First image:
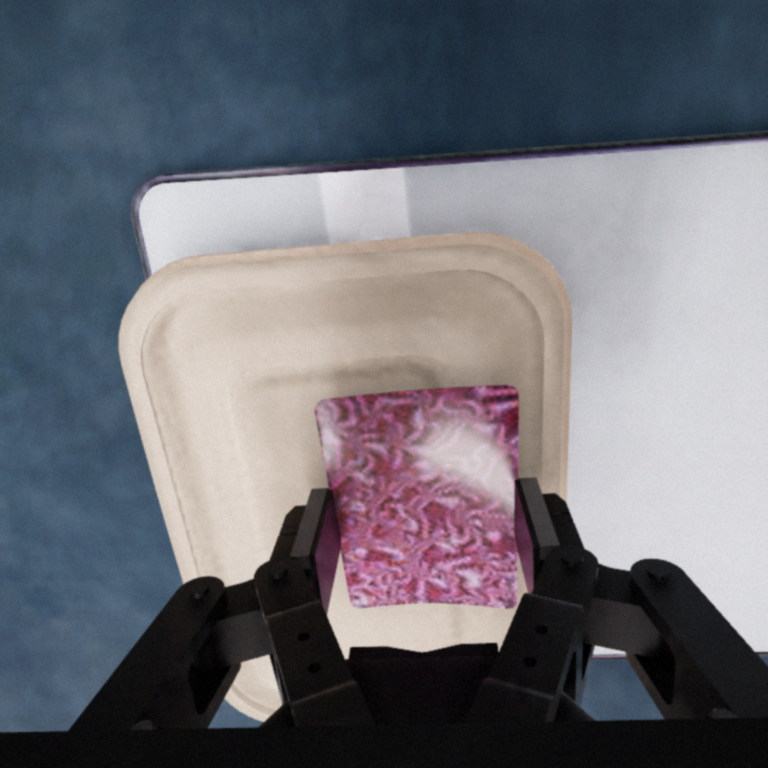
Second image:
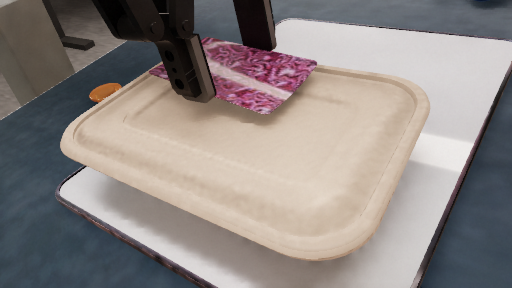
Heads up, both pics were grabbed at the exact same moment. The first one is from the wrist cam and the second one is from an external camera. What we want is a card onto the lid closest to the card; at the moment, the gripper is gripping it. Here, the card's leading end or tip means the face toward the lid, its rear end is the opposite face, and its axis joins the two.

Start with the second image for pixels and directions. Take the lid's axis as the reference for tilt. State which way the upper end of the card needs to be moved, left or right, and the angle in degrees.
Left, 5 degrees
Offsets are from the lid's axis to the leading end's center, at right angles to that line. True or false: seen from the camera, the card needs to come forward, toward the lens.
True
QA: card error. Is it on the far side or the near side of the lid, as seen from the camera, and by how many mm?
Far side, 31.2 mm
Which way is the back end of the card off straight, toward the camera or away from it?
Toward the camera, by 3°.
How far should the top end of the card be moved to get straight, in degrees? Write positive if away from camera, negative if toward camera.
+3°
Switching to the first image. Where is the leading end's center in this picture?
(429,507)
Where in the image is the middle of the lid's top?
(358,535)
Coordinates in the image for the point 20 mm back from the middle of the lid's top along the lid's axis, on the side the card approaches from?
(352,575)
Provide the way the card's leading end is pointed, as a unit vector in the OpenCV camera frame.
[0.03, -0.52, 0.85]
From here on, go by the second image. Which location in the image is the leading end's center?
(234,71)
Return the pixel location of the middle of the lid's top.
(236,115)
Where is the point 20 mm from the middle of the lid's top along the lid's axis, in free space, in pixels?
(229,84)
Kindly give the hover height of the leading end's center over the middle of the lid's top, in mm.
11.0 mm
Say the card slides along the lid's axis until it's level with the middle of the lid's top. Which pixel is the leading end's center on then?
(237,87)
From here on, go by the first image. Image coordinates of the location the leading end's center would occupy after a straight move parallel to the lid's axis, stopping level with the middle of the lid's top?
(429,487)
